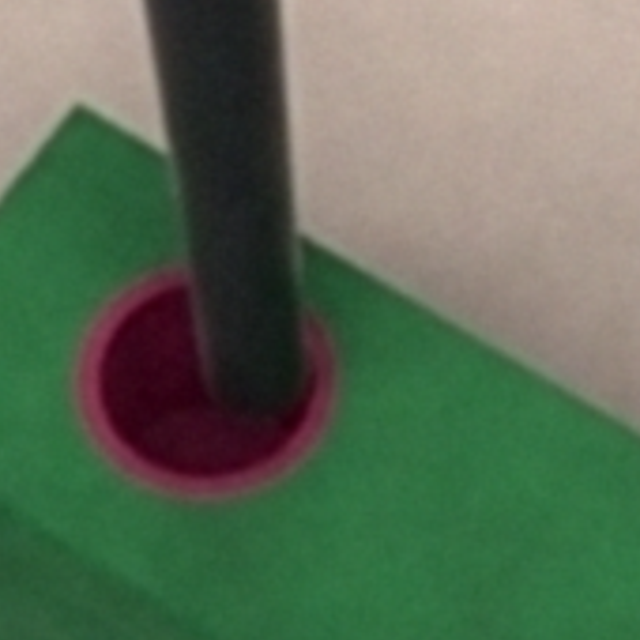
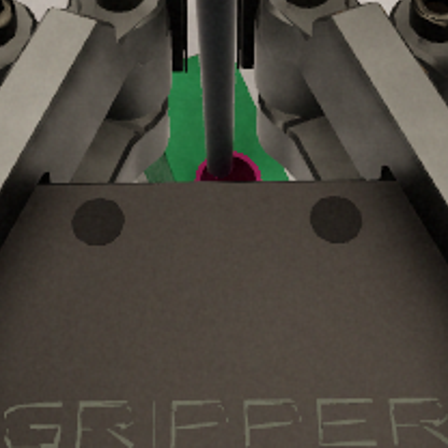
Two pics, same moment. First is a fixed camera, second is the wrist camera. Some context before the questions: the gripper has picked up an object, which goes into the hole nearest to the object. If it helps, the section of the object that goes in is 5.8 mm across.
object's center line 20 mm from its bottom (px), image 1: (232, 175)
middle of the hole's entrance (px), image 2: (228, 181)
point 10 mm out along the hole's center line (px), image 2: (228, 154)

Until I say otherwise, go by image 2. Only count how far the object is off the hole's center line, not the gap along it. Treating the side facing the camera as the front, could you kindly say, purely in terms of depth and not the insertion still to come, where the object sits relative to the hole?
Behind it

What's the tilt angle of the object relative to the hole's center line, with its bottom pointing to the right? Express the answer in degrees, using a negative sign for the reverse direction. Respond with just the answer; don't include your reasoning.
0.7
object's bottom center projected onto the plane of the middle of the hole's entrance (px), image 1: (258, 395)
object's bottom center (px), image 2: (220, 167)

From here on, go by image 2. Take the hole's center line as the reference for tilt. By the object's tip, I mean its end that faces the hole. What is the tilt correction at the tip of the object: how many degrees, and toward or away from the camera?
5.1° toward the camera

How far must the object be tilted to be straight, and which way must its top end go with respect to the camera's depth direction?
5.1 degrees, top end away from the camera
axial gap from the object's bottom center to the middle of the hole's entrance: 1.1 mm
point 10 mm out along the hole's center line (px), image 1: (200, 291)
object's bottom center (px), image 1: (258, 385)
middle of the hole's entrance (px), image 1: (206, 378)
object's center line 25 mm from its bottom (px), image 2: (218, 106)
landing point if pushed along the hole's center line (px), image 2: (220, 170)
